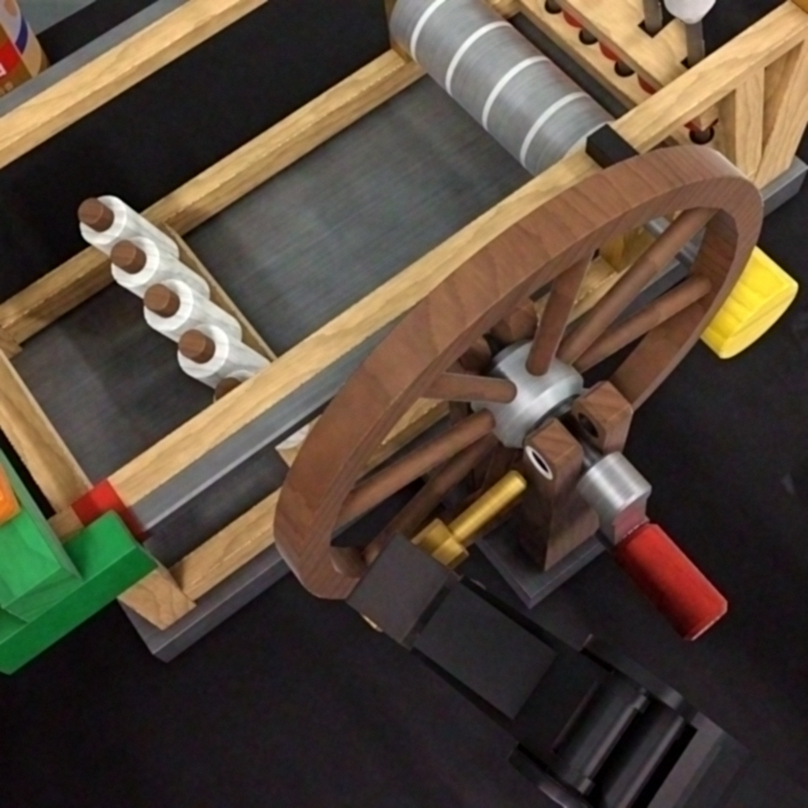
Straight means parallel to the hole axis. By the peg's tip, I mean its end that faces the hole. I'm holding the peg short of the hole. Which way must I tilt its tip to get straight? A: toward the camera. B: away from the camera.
B
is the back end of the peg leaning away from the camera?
yes
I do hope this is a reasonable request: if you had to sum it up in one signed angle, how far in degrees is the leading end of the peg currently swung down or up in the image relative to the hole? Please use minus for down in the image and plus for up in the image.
+4°
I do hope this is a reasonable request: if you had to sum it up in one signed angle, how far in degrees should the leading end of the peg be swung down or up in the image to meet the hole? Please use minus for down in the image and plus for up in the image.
-4°
